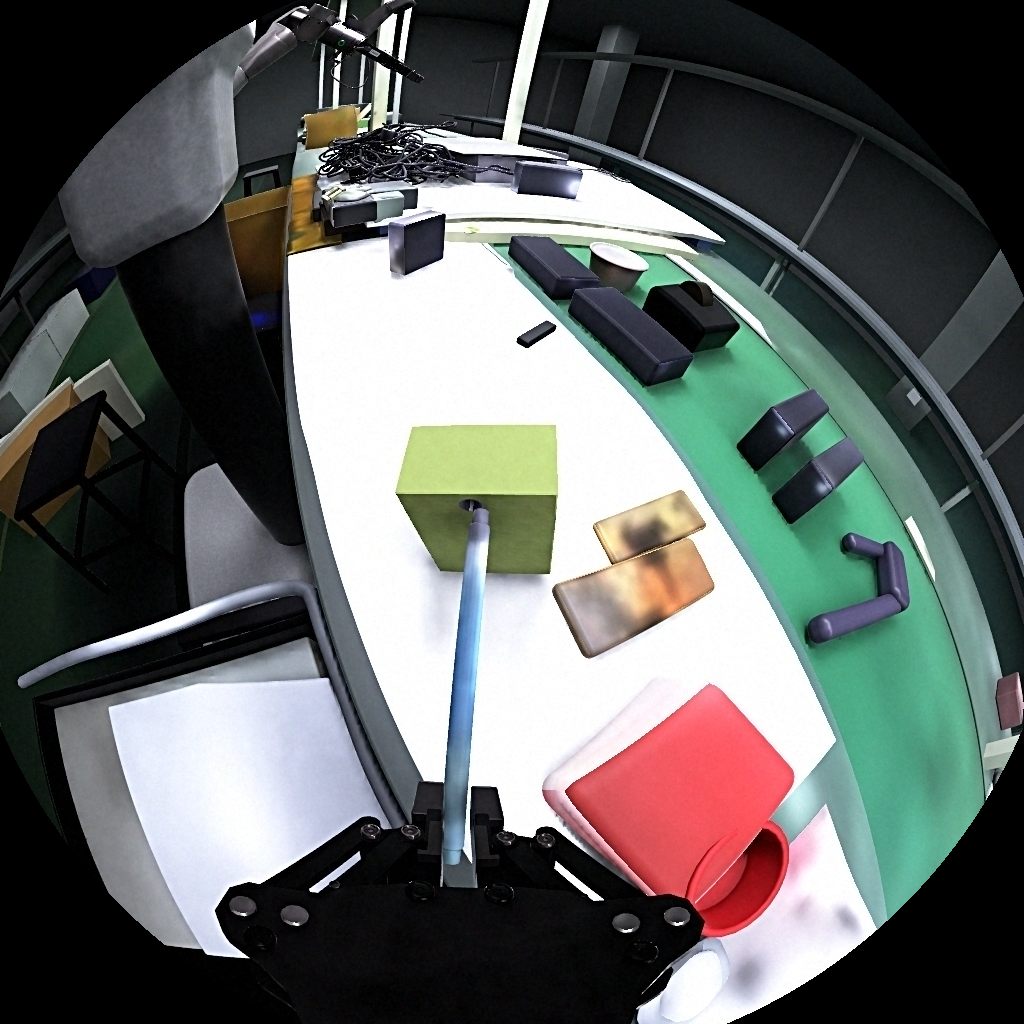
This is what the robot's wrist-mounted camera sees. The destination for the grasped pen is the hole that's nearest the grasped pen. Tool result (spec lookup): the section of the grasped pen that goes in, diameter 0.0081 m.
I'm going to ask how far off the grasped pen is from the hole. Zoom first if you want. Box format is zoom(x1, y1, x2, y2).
zoom(440, 470, 570, 600)
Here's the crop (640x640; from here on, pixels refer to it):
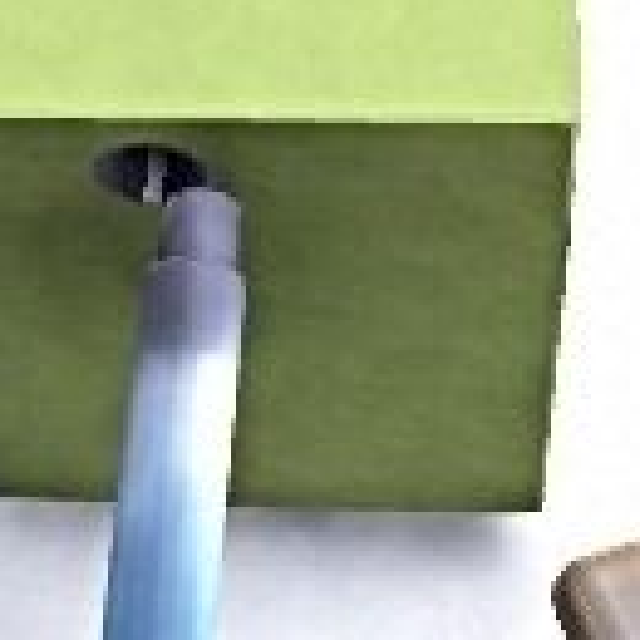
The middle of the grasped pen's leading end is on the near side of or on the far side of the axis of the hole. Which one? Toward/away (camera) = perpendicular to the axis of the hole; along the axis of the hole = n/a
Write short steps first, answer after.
Leading end at [203, 204], hole at [154, 175]
Gap along the axis ≈ 3.2 mm
Pushed straight in, it lands at [206, 170]
Its miss has a component of 11.5 px to the near side
Scale that way ≈ 6.37 px/mm
Offset = 11.5 / 6.37 = 1.8 mm
So: Near side
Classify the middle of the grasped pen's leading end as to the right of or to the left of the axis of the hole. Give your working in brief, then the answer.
Leading end at [203, 204], hole at [154, 175]
Gap along the axis ≈ 3.2 mm
Pushed straight in, it lands at [206, 170]
Its miss has a component of 52.0 px right
Scale that way ≈ 12.45 px/mm
Offset = 52.0 / 12.45 = 4.2 mm
So: Right
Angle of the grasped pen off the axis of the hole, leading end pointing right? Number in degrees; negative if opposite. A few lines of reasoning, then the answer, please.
Leading end at [203, 204]
30 mm back along its center line: [163, 572]
If it were straight, that would be at [169, 564]
The difference has a component of 4.0 px left
At about 13.8 px/mm, that's 4.0 / 13.8 = 0.3 mm
Its tail end leans asin(0.3 / 30) = 1° that way, so its leading end points right
So: 1
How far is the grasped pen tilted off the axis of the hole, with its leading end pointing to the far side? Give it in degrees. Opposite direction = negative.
-4
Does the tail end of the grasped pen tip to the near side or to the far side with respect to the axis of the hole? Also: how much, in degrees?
Far side, 4 degrees
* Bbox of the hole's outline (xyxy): [100, 146, 207, 203]
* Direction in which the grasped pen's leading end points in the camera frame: [0.07, -0.89, 0.45]
